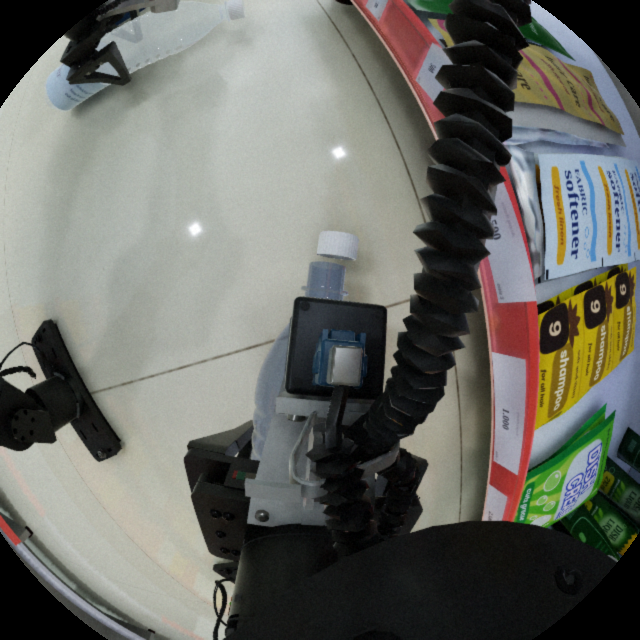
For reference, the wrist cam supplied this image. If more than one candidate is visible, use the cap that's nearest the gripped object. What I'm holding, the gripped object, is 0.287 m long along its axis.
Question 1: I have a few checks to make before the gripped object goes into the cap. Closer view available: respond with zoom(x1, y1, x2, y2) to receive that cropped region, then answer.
zoom(280, 210, 380, 310)
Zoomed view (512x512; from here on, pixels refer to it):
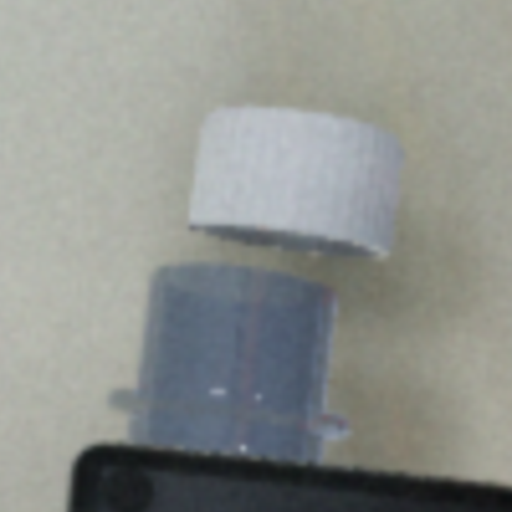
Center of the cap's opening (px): (288, 240)
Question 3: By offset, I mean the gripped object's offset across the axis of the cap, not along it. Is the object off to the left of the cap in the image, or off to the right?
It's off to the left.
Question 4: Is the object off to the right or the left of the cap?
It's off to the left.
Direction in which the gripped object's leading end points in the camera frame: [0.12, -0.99, 0.00]
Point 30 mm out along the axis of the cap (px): (260, 442)
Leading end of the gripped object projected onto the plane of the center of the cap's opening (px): (252, 222)
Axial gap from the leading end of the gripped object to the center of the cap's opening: 9 mm
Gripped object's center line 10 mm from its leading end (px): (234, 359)
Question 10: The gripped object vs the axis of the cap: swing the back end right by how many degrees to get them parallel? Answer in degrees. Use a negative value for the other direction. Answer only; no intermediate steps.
-1.2
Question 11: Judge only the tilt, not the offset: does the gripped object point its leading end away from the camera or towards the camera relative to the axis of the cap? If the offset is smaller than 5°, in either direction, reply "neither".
Away
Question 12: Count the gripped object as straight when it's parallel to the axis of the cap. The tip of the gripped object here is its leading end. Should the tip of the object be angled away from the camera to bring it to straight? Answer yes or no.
no
